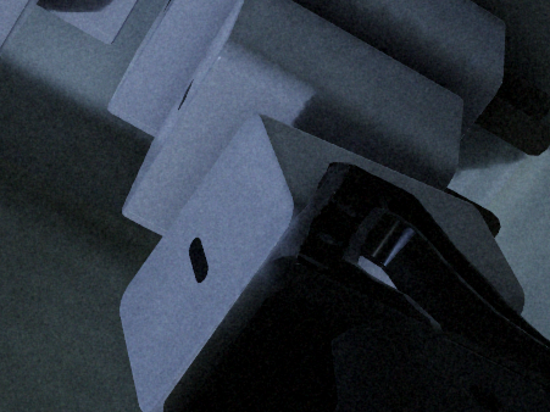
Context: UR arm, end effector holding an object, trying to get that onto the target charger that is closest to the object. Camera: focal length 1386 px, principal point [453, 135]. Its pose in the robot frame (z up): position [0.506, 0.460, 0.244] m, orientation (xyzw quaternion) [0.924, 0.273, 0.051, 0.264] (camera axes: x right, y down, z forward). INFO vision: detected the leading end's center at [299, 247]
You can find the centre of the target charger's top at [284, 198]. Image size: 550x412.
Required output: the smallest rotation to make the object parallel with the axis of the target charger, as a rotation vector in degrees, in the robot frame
[7, -21, 0]

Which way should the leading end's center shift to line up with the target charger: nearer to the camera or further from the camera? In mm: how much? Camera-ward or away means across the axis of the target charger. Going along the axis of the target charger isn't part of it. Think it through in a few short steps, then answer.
Leading end at [299, 247], target charger at [284, 198]
Gap along the axis ≈ 14.1 mm
Pushed straight on, it lands at [311, 196]
Its miss has a component of 8.1 px nearer to the camera
Scale that way ≈ 5.04 px/mm
Offset = 8.1 / 5.04 = 1.6 mm
Final answer: Further, 1.6 mm

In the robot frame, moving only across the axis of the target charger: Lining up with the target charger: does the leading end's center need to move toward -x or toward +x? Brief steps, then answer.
Move to the right ≈ -4.2 mm, along [0.96, 0.29, 0.00]
Move further from the camera ≈ 1.6 mm, along [0.29, -0.96, 0.00]
x: -4.2 × 0.96 + 1.6 × 0.29 = -3.6 mm
Final answer: -x

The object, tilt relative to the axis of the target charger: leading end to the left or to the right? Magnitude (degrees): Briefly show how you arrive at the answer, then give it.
Leading end at [299, 247]
10 mm back along its center line: [315, 289]
If it were straight, that would be at [289, 286]
The difference has a component of 25.6 px to the right
At about 6.75 px/mm, that's 25.6 / 6.75 = 3.8 mm
Its back end leans asin(3.8 / 10) = 22° that way, so its leading end points to the left
Final answer: Left, 22°

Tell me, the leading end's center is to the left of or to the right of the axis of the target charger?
Right

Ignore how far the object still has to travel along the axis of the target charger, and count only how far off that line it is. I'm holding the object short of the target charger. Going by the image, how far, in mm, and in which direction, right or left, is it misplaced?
4.2 mm, right

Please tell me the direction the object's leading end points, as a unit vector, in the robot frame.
[-0.36, -0.13, -0.93]

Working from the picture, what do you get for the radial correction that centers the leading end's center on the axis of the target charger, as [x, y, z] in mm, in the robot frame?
[-3.6, -2.7, 0.0]

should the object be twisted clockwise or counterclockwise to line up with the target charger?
counterclockwise
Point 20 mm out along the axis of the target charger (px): [264, 271]
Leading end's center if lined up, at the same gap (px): [270, 248]
